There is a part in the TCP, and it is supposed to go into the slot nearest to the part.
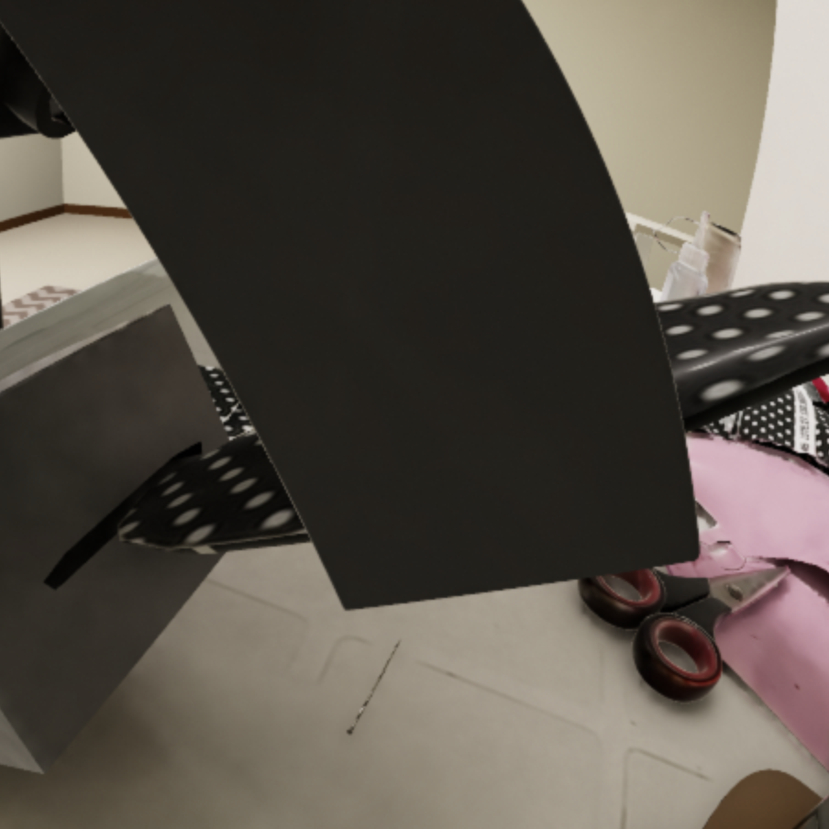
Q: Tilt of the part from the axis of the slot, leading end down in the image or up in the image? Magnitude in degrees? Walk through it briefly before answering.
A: Leading end at (141, 502)
50 mm back along its center line: (448, 410)
If it were straight, that would be at (460, 444)
The difference has a component of 35.6 px up in the image
At about 8.56 px/mm, that's 35.6 / 8.56 = 4.2 mm
Its tail end leans asin(4.2 / 50) = 5° that way, so its leading end points down in the image
So: 5° down
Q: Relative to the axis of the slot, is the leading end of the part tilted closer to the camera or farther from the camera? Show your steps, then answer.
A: If it were straight, the part would be seen about 50° from end-on
It's seen about 48° from end-on
Its tail end leans 50 - 48 = 2° closer to the camera, so its leading end points farther from the camera
So: Farther
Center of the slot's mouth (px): (135, 503)
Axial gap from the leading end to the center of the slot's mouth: 1.3 mm
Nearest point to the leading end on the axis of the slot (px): (141, 501)
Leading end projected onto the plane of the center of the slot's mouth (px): (135, 503)
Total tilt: 5°
